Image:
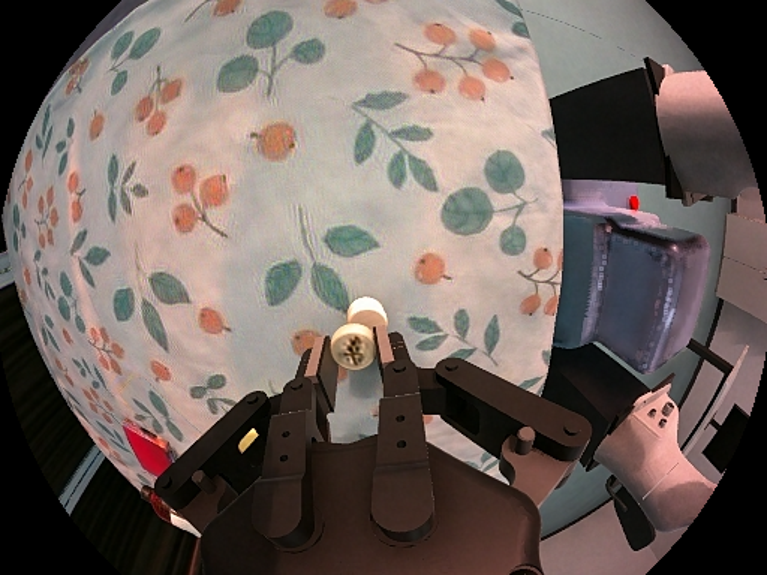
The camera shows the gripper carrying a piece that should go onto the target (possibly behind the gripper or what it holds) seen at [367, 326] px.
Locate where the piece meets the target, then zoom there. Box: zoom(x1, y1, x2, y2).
zoom(280, 250, 430, 400)
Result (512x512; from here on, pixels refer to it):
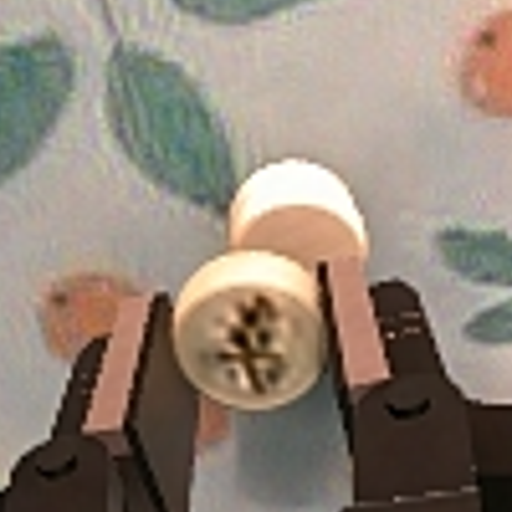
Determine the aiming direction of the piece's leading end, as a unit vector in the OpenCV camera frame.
[-0.08, -0.29, 0.95]
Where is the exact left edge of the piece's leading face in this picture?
[178, 317]
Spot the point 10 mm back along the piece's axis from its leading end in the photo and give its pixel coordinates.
[252, 349]
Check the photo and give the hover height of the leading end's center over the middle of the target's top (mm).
16.2 mm
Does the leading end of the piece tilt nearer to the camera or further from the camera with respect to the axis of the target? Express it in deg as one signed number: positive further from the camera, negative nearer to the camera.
2
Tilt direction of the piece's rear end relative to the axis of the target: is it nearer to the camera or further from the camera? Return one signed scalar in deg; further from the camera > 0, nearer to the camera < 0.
-2
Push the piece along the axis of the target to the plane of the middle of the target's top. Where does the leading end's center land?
[254, 269]
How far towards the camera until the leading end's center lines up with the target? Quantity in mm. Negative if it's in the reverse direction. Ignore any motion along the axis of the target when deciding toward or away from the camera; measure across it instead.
1.3
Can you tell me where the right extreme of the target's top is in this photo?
[367, 260]
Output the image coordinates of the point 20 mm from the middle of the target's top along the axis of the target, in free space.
[302, 321]
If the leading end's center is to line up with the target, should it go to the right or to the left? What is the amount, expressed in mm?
Right, 7.6 mm
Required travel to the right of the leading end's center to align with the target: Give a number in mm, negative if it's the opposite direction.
7.6
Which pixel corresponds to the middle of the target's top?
[298, 261]
